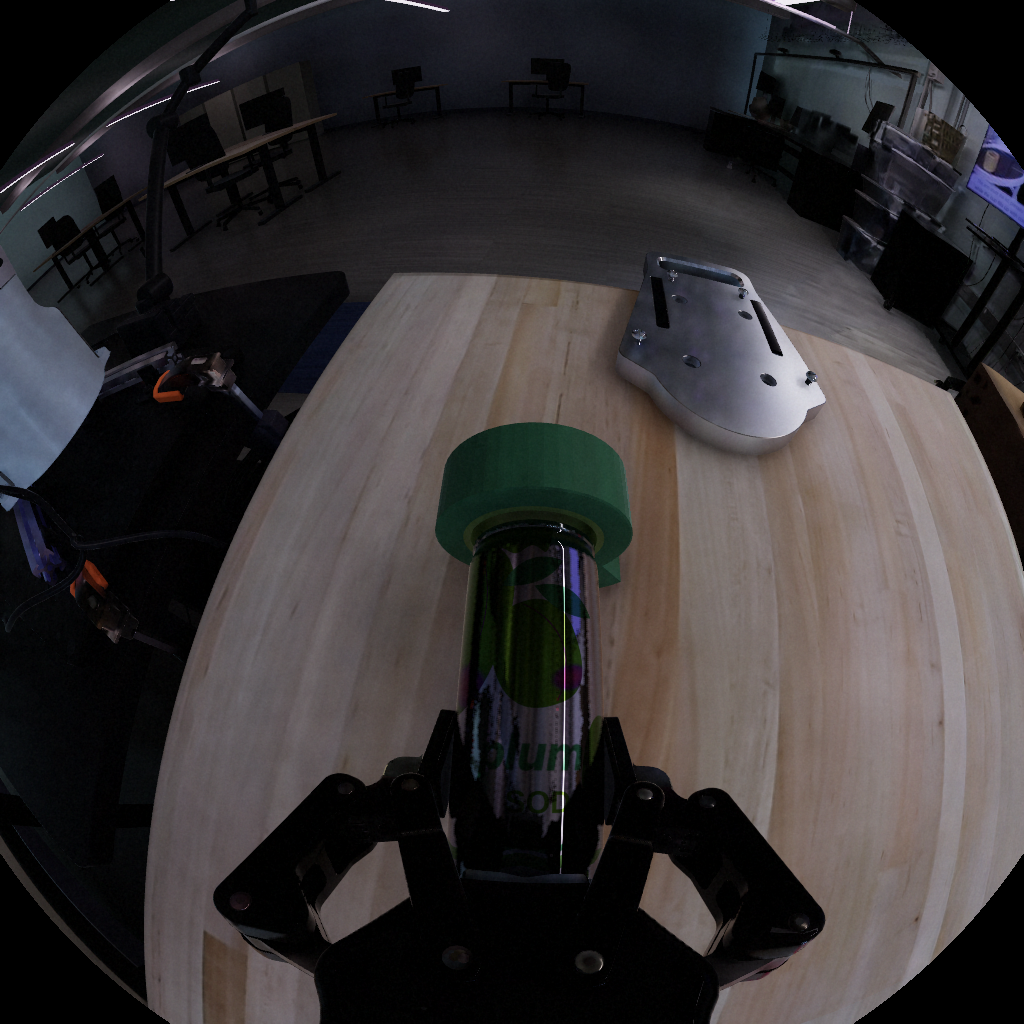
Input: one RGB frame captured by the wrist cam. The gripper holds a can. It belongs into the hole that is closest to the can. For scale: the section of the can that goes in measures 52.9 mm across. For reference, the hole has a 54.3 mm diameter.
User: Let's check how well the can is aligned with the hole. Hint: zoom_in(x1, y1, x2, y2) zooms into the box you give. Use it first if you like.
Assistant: zoom_in(410, 350, 980, 920)
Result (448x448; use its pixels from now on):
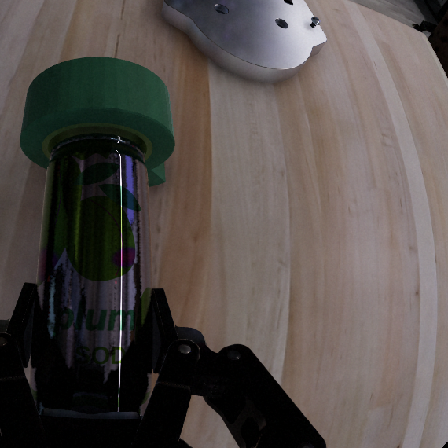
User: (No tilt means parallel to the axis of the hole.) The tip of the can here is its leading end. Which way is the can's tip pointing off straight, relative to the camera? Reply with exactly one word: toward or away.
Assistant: away
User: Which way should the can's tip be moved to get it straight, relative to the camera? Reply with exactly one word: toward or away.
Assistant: toward
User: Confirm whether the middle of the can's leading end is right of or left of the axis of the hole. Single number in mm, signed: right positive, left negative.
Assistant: 0.1
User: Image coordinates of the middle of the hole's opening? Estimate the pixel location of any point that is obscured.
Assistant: (97, 151)
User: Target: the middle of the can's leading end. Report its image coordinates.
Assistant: (97, 159)
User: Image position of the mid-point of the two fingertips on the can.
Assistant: (93, 297)
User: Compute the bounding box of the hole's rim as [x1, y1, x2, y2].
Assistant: [47, 126, 146, 170]
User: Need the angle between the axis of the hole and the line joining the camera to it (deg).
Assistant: 64°
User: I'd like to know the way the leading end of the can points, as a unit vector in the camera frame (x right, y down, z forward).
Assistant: [0.04, -0.82, 0.57]
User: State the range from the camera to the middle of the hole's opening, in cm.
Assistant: 18.2 cm
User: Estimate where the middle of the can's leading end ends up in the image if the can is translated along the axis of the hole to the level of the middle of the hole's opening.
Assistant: (97, 151)
